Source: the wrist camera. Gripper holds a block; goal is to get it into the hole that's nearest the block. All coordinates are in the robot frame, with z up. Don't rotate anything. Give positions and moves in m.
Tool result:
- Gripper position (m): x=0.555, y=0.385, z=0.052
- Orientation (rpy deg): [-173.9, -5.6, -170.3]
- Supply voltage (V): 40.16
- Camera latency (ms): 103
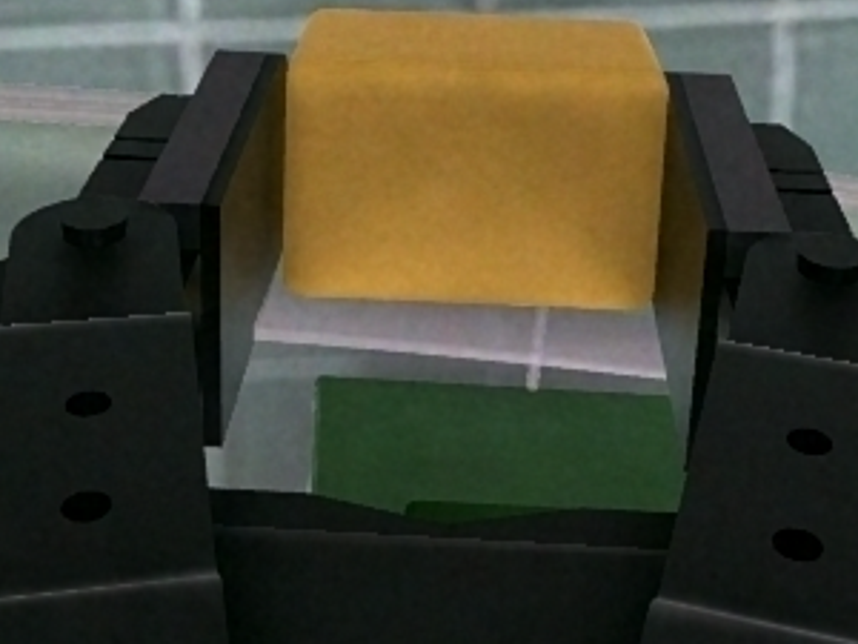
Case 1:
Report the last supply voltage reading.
40.16 V
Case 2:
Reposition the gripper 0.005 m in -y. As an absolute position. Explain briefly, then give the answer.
Now at x=0.555, y=0.385, z=0.052
Move by x=0.000, y=-0.005, z=0.000
x: 0.555 + 0.000 = 0.555
y: 0.385 - 0.005 = 0.380
z: 0.052 + 0.000 = 0.052
So: x=0.555, y=0.380, z=0.052
